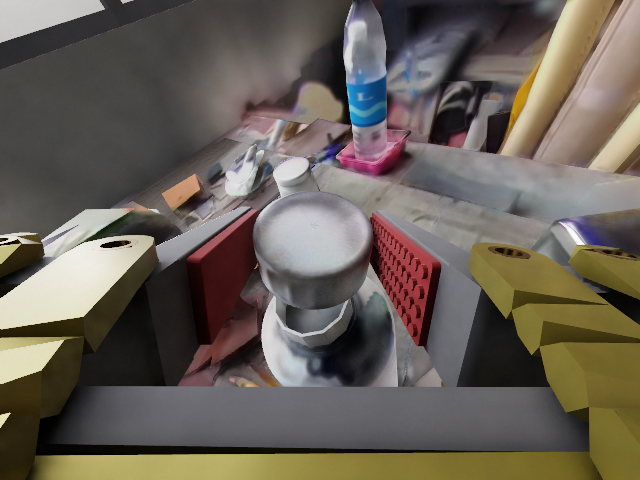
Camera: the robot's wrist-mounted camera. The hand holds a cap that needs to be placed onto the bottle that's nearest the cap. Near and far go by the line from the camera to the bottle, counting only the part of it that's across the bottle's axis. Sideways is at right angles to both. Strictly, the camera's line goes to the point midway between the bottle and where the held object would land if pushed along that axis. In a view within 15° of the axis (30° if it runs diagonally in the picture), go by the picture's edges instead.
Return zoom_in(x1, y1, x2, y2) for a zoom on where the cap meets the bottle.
zoom_in(240, 210, 450, 420)
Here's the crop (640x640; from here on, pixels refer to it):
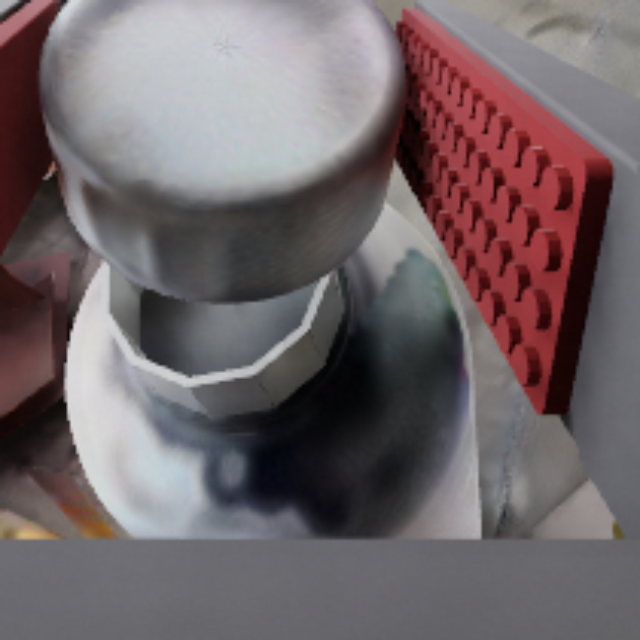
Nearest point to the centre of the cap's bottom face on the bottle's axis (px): (163, 176)
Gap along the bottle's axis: 28 mm
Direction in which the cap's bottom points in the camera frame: [-0.03, 0.65, 0.76]
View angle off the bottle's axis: 31 deg
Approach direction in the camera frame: [0.23, 0.64, 0.74]
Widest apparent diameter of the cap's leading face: 329 px
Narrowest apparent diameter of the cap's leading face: 268 px
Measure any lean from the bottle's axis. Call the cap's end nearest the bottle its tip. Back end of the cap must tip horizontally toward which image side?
Left
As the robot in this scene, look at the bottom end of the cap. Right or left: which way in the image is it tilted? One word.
left
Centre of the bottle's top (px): (212, 264)
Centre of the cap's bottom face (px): (225, 152)
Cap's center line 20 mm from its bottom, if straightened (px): (187, 63)
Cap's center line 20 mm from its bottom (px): (227, 60)
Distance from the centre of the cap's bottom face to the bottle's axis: 10 mm
